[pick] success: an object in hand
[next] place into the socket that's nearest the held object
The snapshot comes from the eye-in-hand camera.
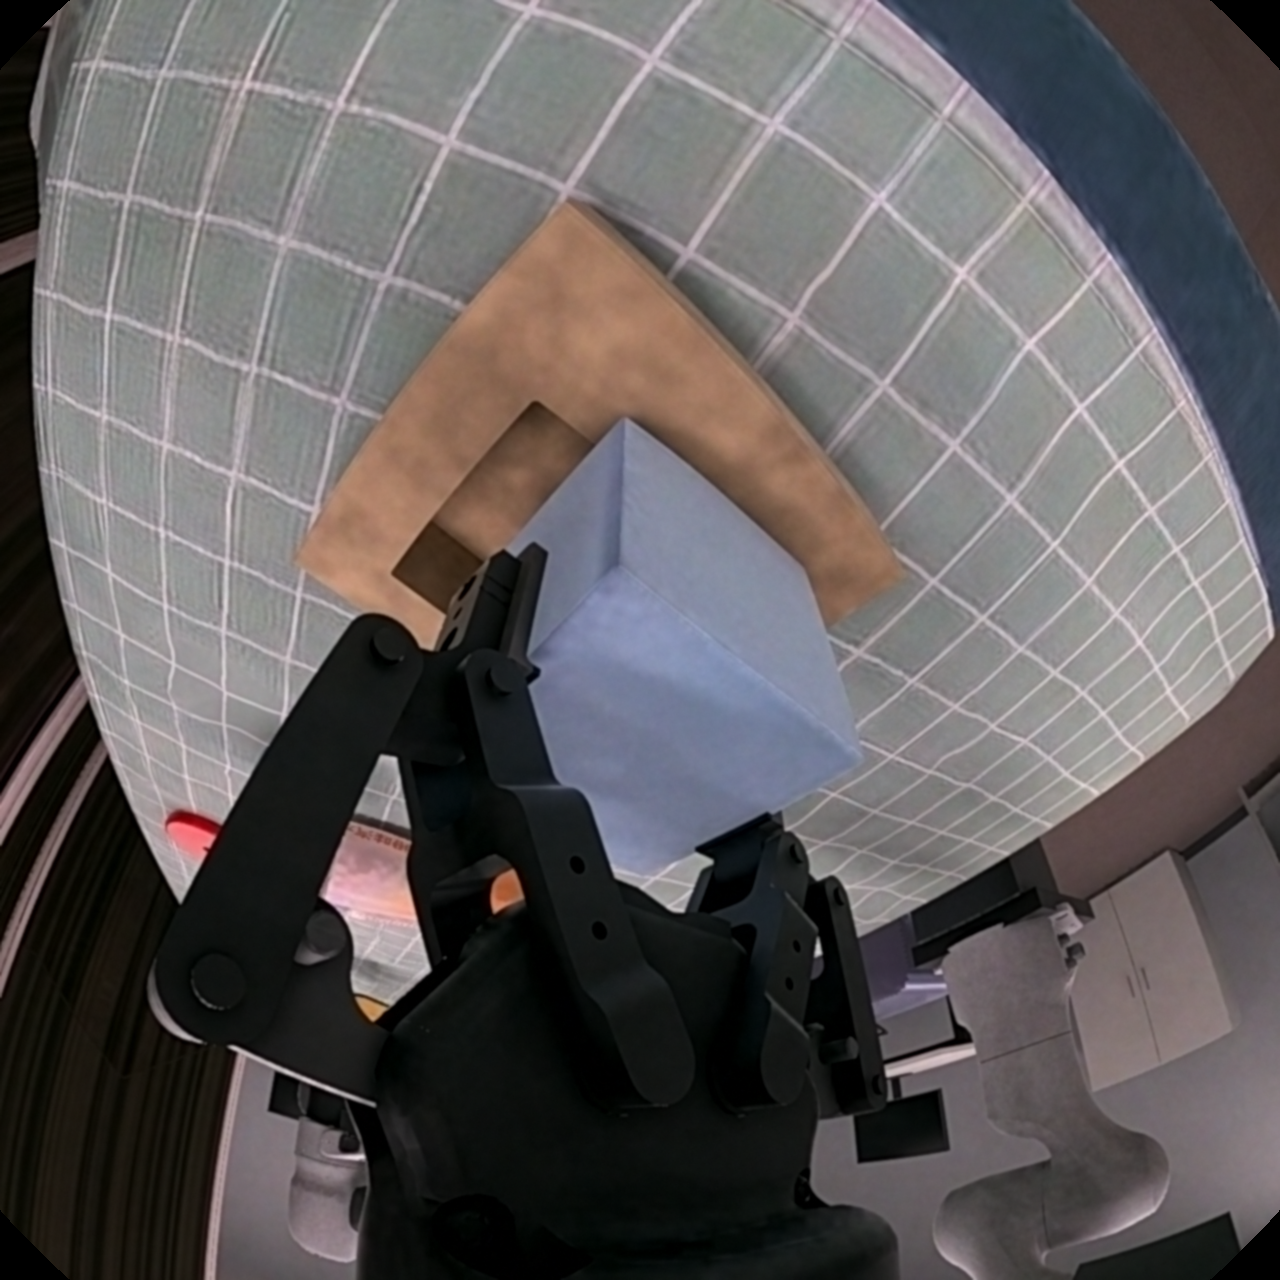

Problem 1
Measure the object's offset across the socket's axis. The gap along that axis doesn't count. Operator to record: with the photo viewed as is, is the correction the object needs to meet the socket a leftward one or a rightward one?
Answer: Leftward
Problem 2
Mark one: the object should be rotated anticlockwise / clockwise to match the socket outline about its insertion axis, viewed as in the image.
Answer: clockwise
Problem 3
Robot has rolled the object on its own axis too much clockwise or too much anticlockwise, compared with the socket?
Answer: anticlockwise
